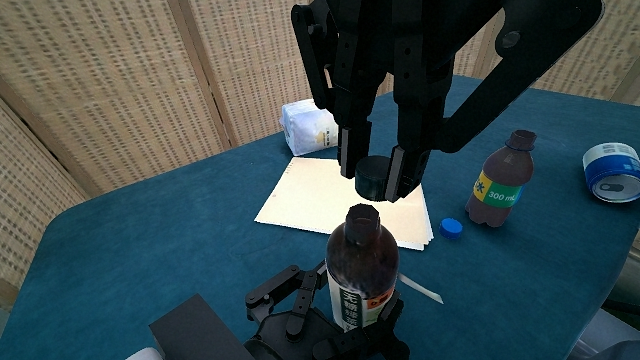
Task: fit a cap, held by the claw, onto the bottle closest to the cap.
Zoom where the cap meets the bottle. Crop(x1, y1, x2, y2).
crop(340, 140, 440, 240)
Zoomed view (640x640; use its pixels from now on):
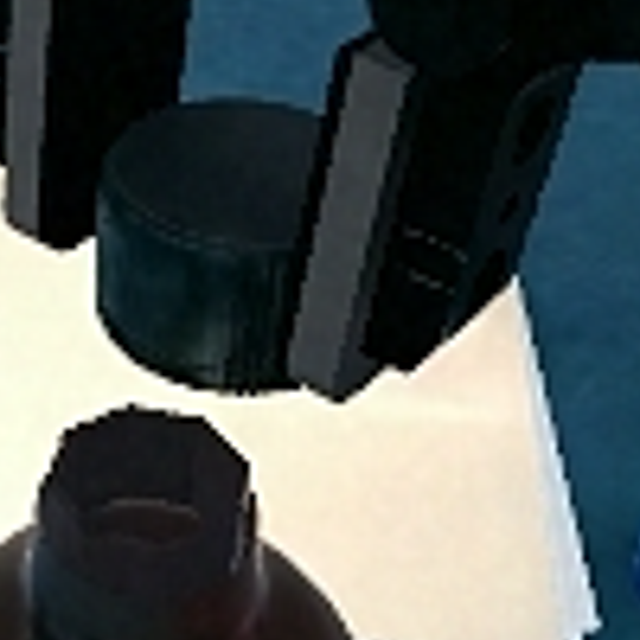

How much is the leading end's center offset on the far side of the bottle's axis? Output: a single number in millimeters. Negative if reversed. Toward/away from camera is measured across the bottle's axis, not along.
+5

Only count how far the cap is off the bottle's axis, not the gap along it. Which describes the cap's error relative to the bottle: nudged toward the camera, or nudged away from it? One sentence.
It's nudged away from the camera.

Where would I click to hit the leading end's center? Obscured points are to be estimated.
(229, 305)

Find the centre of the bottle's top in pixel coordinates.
(148, 474)

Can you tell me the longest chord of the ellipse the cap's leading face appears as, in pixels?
275 px

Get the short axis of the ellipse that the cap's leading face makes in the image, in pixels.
170 px

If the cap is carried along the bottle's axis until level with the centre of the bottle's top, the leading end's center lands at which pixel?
(217, 449)

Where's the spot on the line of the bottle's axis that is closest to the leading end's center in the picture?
(154, 330)
